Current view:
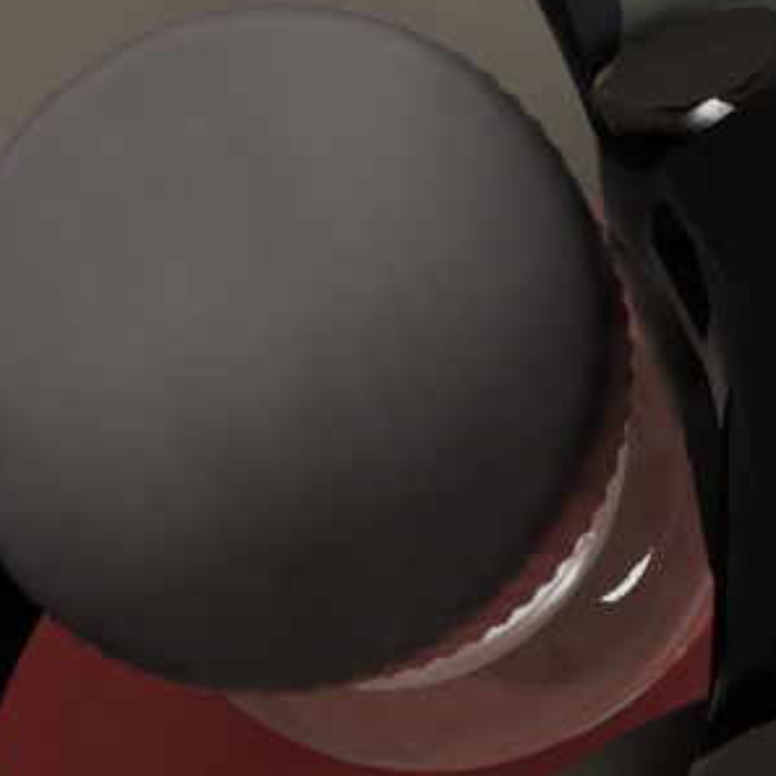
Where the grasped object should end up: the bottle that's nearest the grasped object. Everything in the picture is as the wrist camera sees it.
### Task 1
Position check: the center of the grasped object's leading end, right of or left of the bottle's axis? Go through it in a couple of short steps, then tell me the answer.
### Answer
Leading end at (323, 367), bottle at (359, 426)
Gap along the axis ≈ 26.6 mm
Pushed straight on, it lands at (400, 406)
Its miss has a component of 41.7 px right
Scale that way ≈ 11.62 px/mm
Offset = 41.7 / 11.62 = 3.6 mm
Answer: right
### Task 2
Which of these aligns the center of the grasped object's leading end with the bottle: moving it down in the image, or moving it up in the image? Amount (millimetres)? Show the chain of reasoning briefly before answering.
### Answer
Leading end at (323, 367), bottle at (359, 426)
Gap along the axis ≈ 26.6 mm
Pushed straight on, it lands at (400, 406)
Its miss has a component of 18.9 px up in the image
Scale that way ≈ 11.87 px/mm
Offset = 18.9 / 11.87 = 1.6 mm
Answer: 1.6 mm down
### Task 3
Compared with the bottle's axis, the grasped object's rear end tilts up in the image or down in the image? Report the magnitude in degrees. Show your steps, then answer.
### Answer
Leading end at (323, 367)
10 mm back along its center line: (284, 349)
If it were straight, that would be at (284, 347)
The difference has a component of 1.9 px down in the image
At about 15.78 px/mm, that's 1.9 / 15.78 = 0.1 mm
Its rear end leans asin(0.1 / 10) = 1° that way, so its leading end points up in the image
Answer: 1° down
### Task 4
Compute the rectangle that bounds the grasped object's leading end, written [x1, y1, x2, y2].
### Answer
[34, 68, 635, 684]
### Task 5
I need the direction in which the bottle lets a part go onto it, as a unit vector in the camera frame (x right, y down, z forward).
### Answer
[0.20, 0.17, 0.96]
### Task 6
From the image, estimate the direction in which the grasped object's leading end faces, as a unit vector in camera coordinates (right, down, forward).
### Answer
[0.20, 0.16, 0.97]
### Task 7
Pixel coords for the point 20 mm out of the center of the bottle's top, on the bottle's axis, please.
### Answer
(297, 401)
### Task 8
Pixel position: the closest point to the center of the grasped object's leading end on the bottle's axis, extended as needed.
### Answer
(272, 391)
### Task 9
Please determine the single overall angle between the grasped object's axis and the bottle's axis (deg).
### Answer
1
